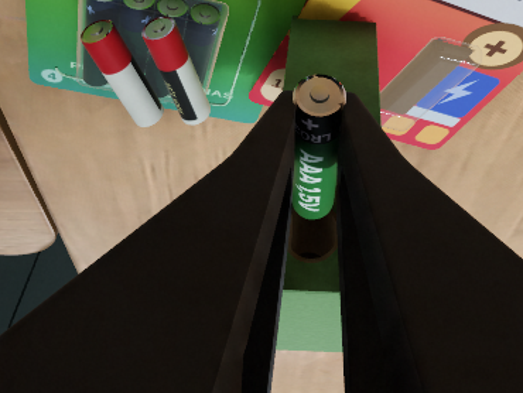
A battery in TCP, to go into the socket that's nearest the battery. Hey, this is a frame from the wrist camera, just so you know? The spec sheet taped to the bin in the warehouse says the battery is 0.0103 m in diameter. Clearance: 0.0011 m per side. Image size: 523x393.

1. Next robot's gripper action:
Swing the battery's back end 2° to the far side, pivoting on its leading end. Shift the battery 6 mm to the near side. Then slide it straight in.
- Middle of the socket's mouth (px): (311, 230)
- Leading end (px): (312, 199)
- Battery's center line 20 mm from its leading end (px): (315, 157)
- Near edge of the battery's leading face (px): (311, 220)
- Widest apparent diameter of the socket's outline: 54 px
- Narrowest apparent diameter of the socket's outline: 52 px
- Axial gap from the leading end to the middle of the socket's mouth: 2 mm
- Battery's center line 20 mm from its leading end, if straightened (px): (316, 153)
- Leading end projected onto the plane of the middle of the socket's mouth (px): (312, 204)
